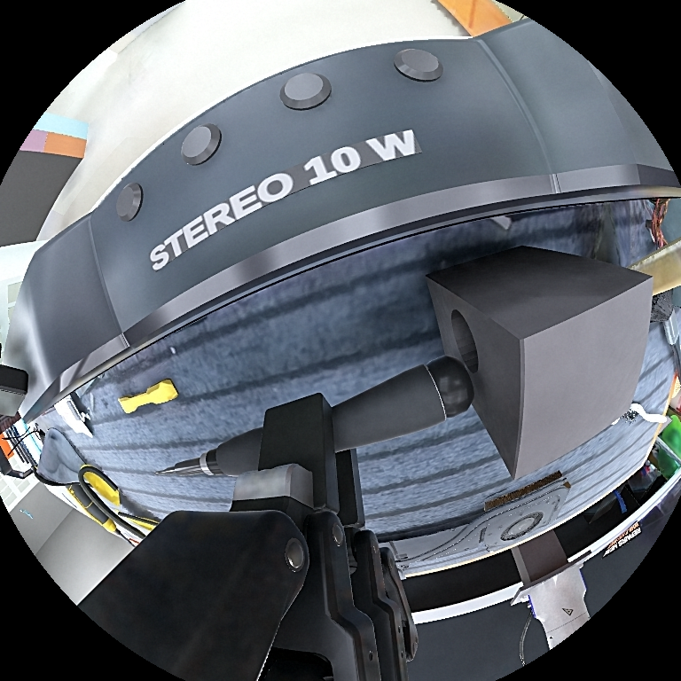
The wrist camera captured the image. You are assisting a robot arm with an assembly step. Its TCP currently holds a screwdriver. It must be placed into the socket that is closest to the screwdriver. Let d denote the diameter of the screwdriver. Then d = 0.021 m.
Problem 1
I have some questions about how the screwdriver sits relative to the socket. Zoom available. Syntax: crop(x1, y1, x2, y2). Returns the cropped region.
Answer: crop(350, 260, 620, 530)
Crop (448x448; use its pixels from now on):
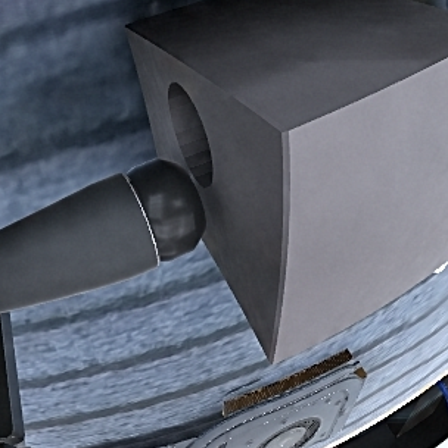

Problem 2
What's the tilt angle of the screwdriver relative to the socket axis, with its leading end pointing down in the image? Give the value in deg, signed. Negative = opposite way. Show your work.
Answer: Leading end at [195, 194]
30 mm back along its center line: [61, 251]
If it were straight, that would be at [58, 240]
The difference has a component of 10.5 px down in the image
At about 4.8 px/mm, that's 10.5 / 4.8 = 2.2 mm
Its tail end leans asin(2.2 / 30) = 4° that way, so its leading end points up in the image
So: -4

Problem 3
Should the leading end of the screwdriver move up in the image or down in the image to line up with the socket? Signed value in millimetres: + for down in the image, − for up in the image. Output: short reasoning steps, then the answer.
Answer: Leading end at [195, 194], socket at [189, 135]
Gap along the axis ≈ 3.2 mm
Pushed straight in, it lands at [208, 189]
Its miss has a component of 57.7 px down in the image
Scale that way ≈ 4.77 px/mm
Offset = 57.7 / 4.77 = 12.1 mm
So: -12.1

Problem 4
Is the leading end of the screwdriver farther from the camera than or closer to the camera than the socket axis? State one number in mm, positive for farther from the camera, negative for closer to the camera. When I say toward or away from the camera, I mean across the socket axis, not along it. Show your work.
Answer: Leading end at [195, 194], socket at [189, 135]
Gap along the axis ≈ 3.2 mm
Pushed straight in, it lands at [208, 189]
Its miss has a component of 1.5 px closer to the camera
Scale that way ≈ 1.25 px/mm
Offset = 1.5 / 1.25 = 1.2 mm
So: -1.2
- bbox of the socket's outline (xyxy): [168, 81, 212, 188]
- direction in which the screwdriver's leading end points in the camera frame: [0.92, -0.38, -0.12]
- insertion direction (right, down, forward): [0.93, -0.31, -0.18]
